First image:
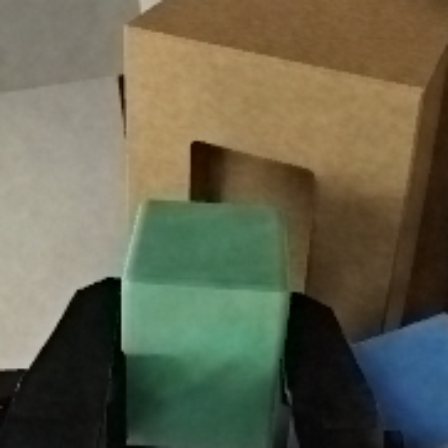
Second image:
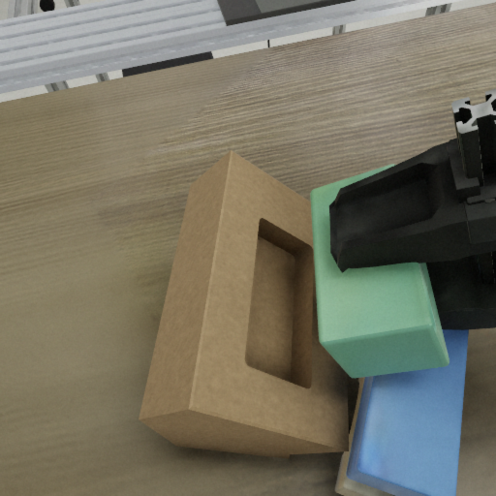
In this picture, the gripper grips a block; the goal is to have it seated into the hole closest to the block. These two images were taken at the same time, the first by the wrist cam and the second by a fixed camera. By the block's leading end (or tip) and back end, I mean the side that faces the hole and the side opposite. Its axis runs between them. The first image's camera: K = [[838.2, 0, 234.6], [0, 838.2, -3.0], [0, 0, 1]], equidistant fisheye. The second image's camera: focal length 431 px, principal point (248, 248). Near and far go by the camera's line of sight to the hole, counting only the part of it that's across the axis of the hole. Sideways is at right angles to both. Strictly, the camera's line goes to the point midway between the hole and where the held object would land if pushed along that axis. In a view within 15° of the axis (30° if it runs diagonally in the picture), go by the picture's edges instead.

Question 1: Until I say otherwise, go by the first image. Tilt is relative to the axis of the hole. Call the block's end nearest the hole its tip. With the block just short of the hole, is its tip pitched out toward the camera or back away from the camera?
Back away from the camera
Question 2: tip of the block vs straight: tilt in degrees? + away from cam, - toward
+14°
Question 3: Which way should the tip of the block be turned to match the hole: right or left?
Right
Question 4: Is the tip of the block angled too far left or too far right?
Too far left
